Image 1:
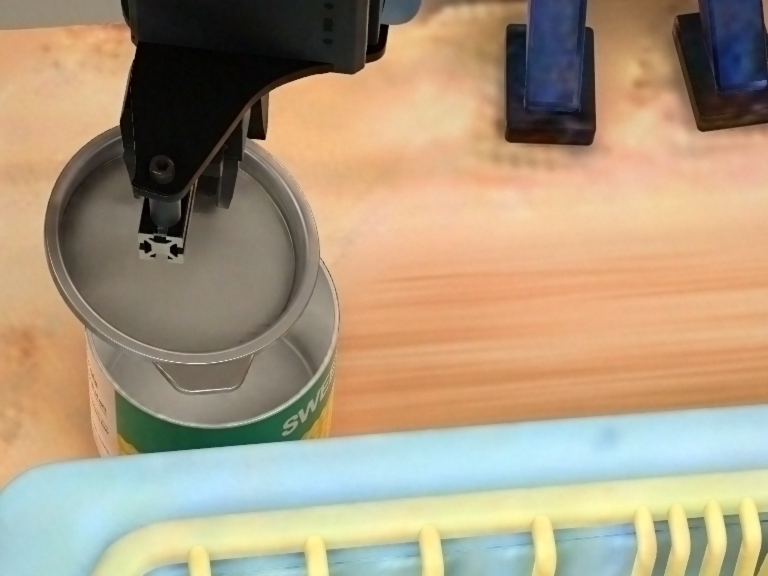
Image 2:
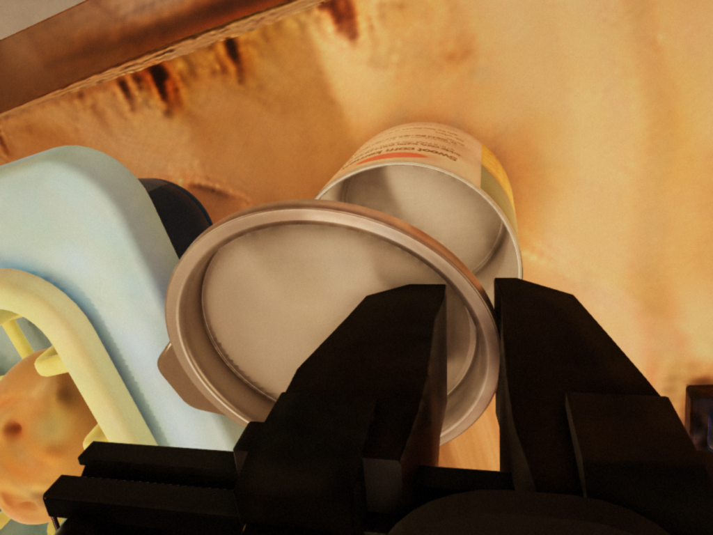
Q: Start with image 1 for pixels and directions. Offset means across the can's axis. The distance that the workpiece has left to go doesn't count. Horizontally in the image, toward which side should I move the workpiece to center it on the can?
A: The right.

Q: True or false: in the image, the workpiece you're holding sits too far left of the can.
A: True

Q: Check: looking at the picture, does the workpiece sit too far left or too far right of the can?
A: Too far left

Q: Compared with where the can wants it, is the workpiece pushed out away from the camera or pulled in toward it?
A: Pulled in

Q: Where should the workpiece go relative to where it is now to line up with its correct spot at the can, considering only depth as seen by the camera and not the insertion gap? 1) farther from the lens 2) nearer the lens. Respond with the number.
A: 1

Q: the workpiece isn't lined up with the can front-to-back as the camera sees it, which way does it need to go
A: back, away from the camera

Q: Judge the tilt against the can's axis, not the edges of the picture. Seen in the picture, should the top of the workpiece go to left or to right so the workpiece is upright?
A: left

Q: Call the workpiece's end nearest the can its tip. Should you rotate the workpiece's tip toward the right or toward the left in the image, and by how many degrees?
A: Toward the right, 11°
